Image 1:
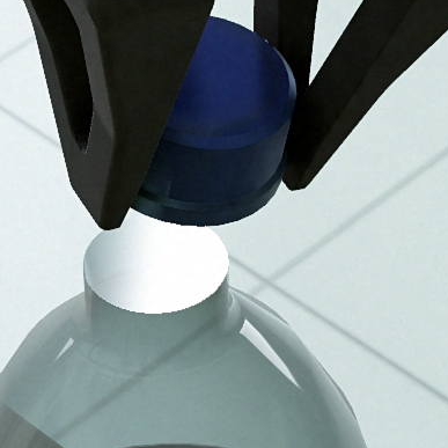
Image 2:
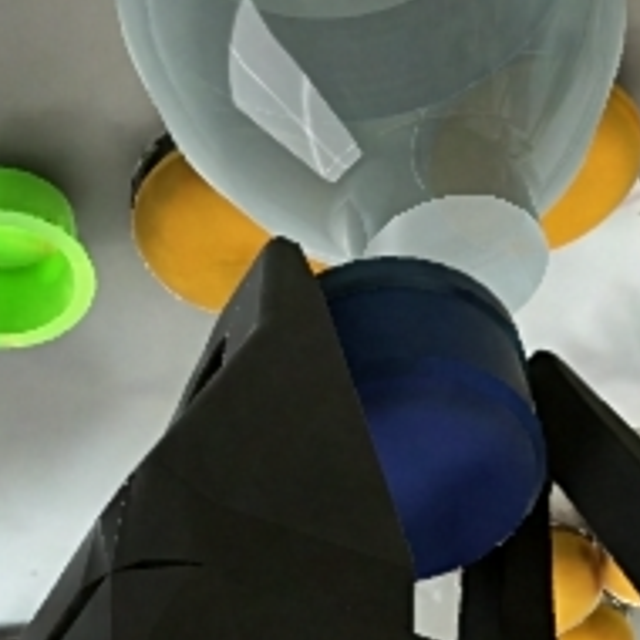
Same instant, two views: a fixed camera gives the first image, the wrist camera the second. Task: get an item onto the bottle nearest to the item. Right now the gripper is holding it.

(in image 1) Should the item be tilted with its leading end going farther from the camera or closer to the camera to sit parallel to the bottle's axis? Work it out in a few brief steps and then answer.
If it were straight, the item would be seen about 48° from end-on
It's seen about 45° from end-on
Its tail end leans 48 - 45 = 3° closer to the camera, so its leading end points farther from the camera
So: closer
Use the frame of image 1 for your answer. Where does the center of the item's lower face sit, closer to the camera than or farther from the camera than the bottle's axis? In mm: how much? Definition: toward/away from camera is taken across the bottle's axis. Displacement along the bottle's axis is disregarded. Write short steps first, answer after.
Image 1: leading end at (185, 153), bottle at (155, 262)
Image 2: leading end at (383, 378), bottle at (453, 270)
Let g be the gap along the axis, d the offset away from image 1's camera, and s the offset to the right in image 1
s ≈ 6.0 mm
In image 1 it looks 19.2 mm out along the axis: 0.73 g + 0.69 d = 19.2
In image 2 it looks -11.9 mm across the axis (right is positive): -0.93 d - 0.38 s = -11.9
Solving: g = 16.5 mm, d = 10.3 mm
So: farther, 10.3 mm
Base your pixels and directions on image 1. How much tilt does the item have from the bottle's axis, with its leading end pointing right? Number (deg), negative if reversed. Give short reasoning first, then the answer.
Leading end at (185, 153)
20 mm back along its center line: (203, 74)
If it were straight, that would be at (183, 68)
The difference has a component of 19.8 px right
At about 5.76 px/mm, that's 19.8 / 5.76 = 3.4 mm
Its tail end leans asin(3.4 / 20) = 10° that way, so its leading end points left
So: -10
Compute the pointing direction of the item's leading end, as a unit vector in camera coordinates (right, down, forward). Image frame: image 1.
[-0.21, 0.68, 0.70]
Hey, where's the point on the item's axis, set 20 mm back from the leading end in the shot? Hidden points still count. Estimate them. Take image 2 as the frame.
(402, 486)
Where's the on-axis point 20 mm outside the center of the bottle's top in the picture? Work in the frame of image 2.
(484, 380)
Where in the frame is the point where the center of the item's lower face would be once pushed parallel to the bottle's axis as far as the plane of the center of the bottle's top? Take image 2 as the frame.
(364, 287)
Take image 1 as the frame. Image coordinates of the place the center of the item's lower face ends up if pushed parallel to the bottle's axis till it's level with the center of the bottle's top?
(187, 222)
